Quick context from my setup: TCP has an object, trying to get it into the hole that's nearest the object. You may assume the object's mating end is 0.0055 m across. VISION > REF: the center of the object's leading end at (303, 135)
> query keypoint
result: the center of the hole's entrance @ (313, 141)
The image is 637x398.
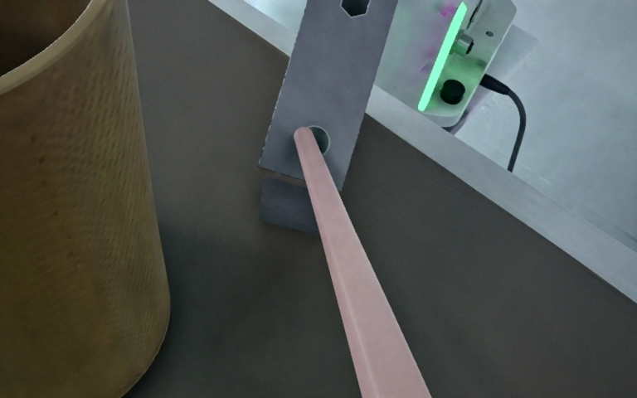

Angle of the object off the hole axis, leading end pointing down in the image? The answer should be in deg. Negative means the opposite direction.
-22

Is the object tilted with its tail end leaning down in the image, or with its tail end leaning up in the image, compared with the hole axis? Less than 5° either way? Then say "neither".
down

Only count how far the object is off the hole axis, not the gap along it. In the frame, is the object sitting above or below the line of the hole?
Above

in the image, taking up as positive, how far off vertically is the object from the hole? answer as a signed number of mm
+1.5 mm

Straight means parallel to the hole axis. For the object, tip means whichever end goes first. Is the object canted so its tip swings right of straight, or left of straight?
Left

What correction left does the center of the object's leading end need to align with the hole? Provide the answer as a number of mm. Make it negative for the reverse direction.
-3.1

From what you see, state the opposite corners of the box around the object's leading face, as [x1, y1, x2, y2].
[293, 125, 312, 144]

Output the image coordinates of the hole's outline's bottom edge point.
(313, 157)

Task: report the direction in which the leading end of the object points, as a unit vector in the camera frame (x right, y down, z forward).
[-0.11, -0.36, 0.93]

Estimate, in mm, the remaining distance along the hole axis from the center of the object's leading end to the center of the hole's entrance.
Unclear from nearly end-on: probably 0 to 10 mm. A side view would help.

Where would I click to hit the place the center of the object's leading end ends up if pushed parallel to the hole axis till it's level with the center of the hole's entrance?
(302, 136)
